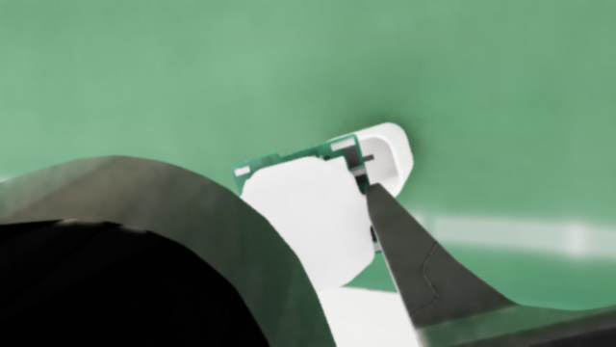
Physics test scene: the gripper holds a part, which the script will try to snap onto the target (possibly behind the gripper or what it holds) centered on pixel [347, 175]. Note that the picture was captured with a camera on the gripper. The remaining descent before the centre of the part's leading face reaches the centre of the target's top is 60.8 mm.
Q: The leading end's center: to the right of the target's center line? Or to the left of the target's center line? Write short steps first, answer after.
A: Leading end at (311, 212), target at (347, 175)
Gap along the axis ≈ 60.8 mm
Pushed straight on, it lands at (355, 171)
Its miss has a component of 8.1 px to the right
Scale that way ≈ 2.47 px/mm
Offset = 8.1 / 2.47 = 3.3 mm
Final answer: Right

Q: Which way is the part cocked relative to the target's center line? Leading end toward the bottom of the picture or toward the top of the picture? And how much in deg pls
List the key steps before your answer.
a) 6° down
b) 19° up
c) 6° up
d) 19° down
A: Leading end at (311, 212)
10 mm back along its center line: (309, 227)
If it were straight, that would be at (300, 222)
The difference has a component of 4.2 px toward the bottom of the picture
At about 3.66 px/mm, that's 4.2 / 3.66 = 1.1 mm
Its tail end leans asin(1.1 / 10) = 6° that way, so its leading end points toward the top of the picture
Final answer: c

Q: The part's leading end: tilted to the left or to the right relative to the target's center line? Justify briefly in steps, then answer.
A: Leading end at (311, 212)
10 mm back along its center line: (309, 227)
If it were straight, that would be at (300, 222)
The difference has a component of 8.1 px to the right
At about 3.66 px/mm, that's 8.1 / 3.66 = 2.2 mm
Its tail end leans asin(2.2 / 10) = 13° that way, so its leading end points to the left
Final answer: Left

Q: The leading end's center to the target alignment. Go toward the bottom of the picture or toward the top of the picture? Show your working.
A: Leading end at (311, 212), target at (347, 175)
Gap along the axis ≈ 60.8 mm
Pushed straight on, it lands at (355, 171)
Its miss has a component of 5.1 px toward the top of the picture
Scale that way ≈ 2.47 px/mm
Offset = 5.1 / 2.47 = 2.1 mm
Final answer: Down

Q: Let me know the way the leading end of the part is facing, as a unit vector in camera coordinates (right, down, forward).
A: [0.07, -0.31, 0.95]

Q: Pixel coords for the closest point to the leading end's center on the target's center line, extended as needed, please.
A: (300, 218)

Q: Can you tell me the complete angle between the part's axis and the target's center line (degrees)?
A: 14°
